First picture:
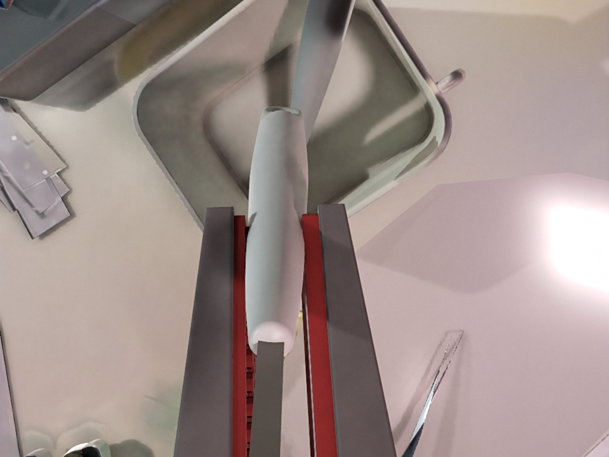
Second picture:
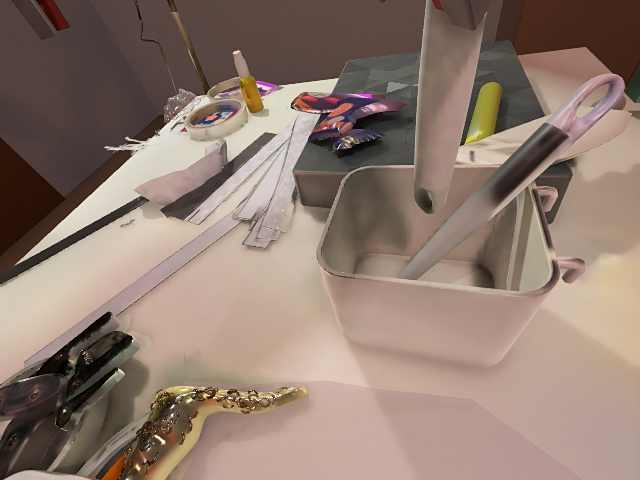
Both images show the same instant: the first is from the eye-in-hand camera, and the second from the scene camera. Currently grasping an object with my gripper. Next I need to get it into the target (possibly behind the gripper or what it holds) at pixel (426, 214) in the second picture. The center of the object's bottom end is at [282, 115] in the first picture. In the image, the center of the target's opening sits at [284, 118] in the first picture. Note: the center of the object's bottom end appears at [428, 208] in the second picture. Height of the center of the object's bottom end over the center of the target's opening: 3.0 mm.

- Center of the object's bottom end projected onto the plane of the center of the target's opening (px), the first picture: [284, 115]
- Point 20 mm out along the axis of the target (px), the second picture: [429, 179]
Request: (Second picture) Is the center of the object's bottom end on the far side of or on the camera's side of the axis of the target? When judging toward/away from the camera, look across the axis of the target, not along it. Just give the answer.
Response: Far side
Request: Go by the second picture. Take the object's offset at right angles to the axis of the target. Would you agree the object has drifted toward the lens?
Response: No
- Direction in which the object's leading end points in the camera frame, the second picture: [0.25, 0.42, 0.87]
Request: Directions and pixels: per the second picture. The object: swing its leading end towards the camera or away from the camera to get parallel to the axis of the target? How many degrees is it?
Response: 17° towards
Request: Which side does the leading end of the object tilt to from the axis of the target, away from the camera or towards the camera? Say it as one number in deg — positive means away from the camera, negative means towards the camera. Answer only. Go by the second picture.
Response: +17
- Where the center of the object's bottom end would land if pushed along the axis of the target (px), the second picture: [427, 213]
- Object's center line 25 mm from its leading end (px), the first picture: [281, 134]
